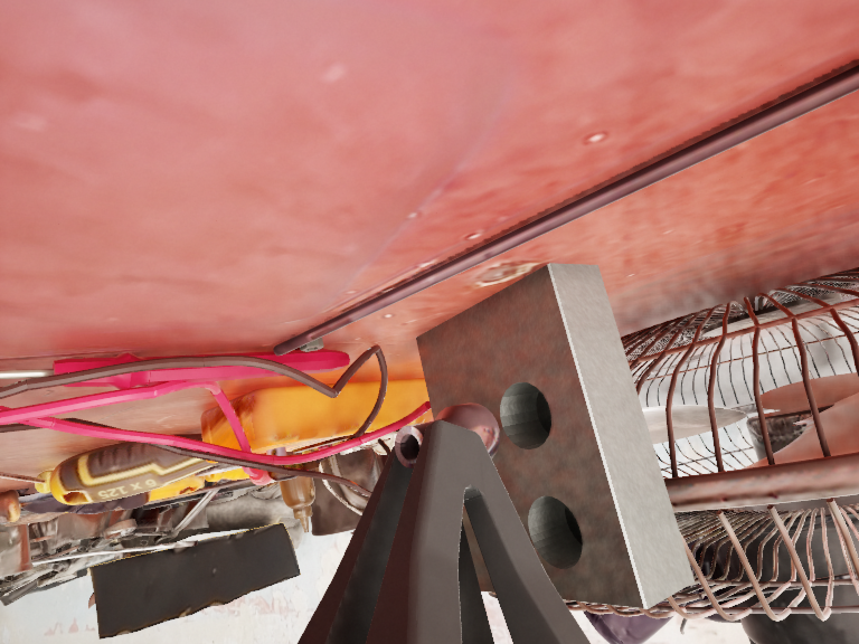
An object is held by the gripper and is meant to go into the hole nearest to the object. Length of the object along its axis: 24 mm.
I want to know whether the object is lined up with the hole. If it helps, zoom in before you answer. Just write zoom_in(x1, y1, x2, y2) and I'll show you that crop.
zoom_in(340, 250, 630, 540)
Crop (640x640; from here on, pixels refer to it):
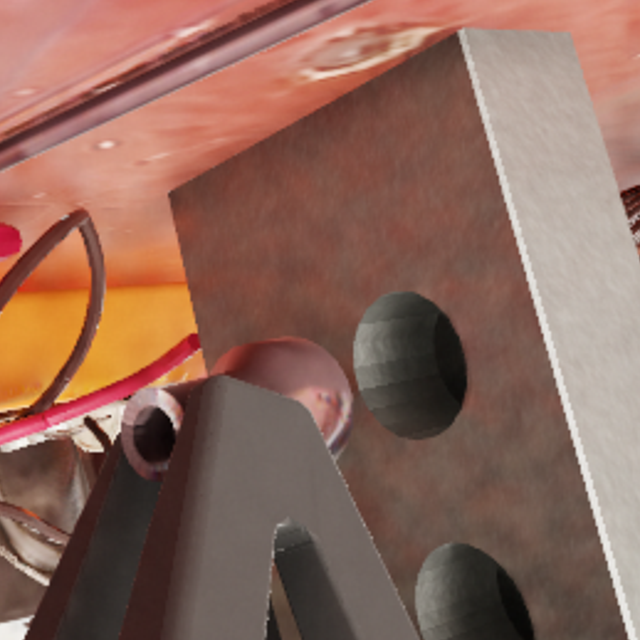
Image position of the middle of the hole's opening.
(407, 366)
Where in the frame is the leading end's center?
(305, 402)
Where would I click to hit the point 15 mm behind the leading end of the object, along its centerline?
(218, 421)
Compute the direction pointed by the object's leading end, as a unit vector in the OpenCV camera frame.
[0.69, 0.01, 0.72]
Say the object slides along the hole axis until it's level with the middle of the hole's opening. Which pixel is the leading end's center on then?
(389, 386)
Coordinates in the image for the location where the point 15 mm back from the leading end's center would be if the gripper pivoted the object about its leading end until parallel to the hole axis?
(201, 423)
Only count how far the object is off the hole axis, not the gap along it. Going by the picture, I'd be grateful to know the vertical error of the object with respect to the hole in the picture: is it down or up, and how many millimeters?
Down, 1.9 mm
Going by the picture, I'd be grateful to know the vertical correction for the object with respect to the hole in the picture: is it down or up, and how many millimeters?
Up, 1.9 mm
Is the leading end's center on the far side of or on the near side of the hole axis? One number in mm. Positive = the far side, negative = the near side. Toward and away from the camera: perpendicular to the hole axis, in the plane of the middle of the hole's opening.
3.9
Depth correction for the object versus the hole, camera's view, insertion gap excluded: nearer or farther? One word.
nearer
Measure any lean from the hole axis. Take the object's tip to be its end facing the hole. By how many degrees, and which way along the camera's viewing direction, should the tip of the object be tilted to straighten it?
11° toward the camera
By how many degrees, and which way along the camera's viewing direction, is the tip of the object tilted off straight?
11° away from the camera
